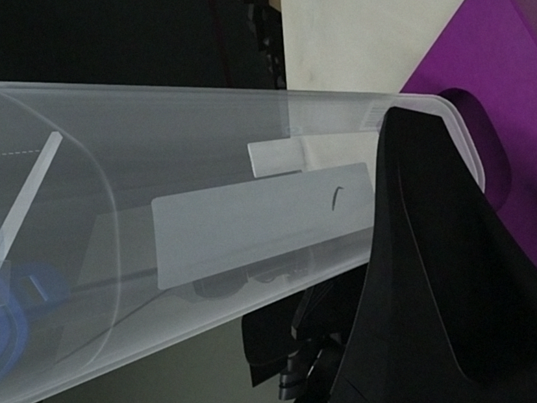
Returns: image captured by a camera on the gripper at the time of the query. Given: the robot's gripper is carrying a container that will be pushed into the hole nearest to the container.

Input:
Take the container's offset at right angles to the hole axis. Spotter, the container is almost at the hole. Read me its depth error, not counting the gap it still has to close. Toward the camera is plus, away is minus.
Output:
-4.2 mm
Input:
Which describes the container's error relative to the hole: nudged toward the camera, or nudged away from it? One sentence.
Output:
It's nudged away from the camera.
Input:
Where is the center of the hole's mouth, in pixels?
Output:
[447, 160]
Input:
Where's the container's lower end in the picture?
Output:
[434, 164]
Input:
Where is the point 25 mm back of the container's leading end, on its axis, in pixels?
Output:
[392, 173]
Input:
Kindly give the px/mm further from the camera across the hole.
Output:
1.4
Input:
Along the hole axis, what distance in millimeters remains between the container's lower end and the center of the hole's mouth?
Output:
5.5 mm
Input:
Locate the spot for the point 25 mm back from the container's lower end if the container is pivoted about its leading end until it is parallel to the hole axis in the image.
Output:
[392, 174]
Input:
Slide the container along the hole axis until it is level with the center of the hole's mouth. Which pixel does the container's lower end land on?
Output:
[442, 162]
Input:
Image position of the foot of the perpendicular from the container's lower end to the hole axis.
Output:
[439, 162]
